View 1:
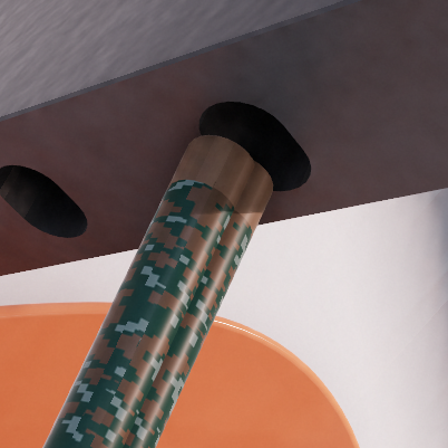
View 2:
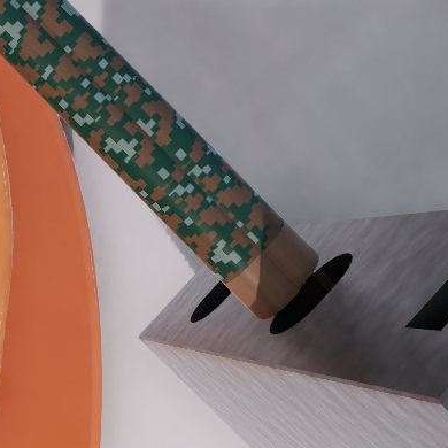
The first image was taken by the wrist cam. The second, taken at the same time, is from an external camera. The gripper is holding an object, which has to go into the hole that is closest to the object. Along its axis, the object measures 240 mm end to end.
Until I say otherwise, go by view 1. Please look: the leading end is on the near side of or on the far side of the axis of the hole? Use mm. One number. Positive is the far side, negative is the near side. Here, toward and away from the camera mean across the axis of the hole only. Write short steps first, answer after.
View 1: leading end at [232, 165], hole at [254, 148]
View 2: leading end at [291, 289], hole at [310, 293]
Let g be the gap along the axis, d the offset away from view 1's camera, and s the offset to the right in view 1
s ≈ -1.7 mm
In view 1 it looks 3.4 mm out along the axis: 0.79 g + 0.61 d = 3.4
In view 2 it looks -1.7 mm across the axis (right is positive): -0.78 d - 0.62 s = -1.7
Solving: g = 1.6 mm, d = 3.5 mm
Answer: 3.5
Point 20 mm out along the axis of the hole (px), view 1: [200, 265]
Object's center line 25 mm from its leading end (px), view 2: [177, 174]
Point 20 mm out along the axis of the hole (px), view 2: [220, 199]
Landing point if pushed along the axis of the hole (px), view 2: [297, 296]
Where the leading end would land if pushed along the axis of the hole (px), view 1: [236, 157]
